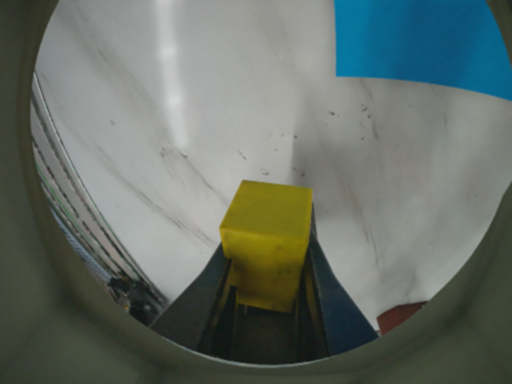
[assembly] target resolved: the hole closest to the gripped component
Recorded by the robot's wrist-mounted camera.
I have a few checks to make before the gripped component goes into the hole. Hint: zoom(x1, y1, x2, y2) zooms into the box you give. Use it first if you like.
zoom(150, 160, 350, 360)
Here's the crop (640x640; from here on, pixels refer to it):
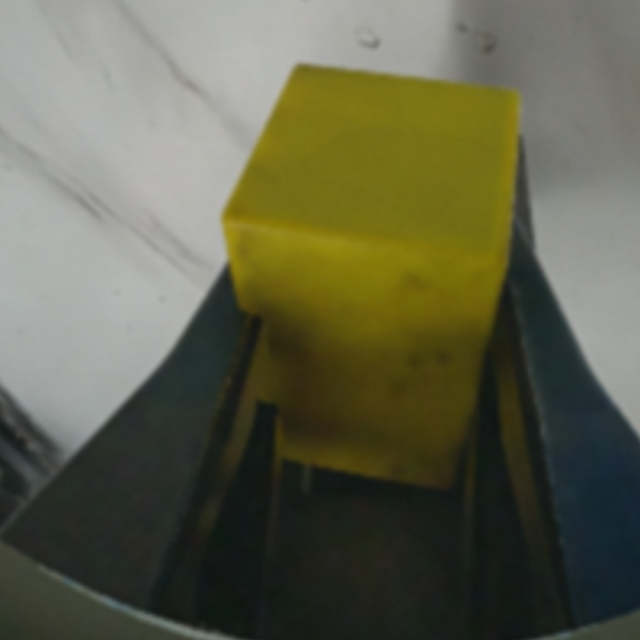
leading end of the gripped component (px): (377, 400)
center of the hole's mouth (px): (401, 414)
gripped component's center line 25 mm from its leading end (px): (380, 317)
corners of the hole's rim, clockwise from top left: (316, 332), (489, 338), (494, 500), (301, 494)
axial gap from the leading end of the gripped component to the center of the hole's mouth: 6.9 mm
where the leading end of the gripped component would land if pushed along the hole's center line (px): (376, 414)

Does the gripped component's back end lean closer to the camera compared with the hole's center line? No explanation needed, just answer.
no

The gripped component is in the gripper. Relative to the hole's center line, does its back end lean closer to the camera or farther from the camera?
farther

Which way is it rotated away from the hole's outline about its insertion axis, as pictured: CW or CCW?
CW

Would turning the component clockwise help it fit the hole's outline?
No.

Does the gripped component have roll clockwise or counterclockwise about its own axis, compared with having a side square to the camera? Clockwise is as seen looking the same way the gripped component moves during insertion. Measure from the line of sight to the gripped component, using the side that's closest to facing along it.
clockwise

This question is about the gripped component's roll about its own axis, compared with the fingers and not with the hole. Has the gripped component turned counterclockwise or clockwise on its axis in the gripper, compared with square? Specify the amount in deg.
9° clockwise
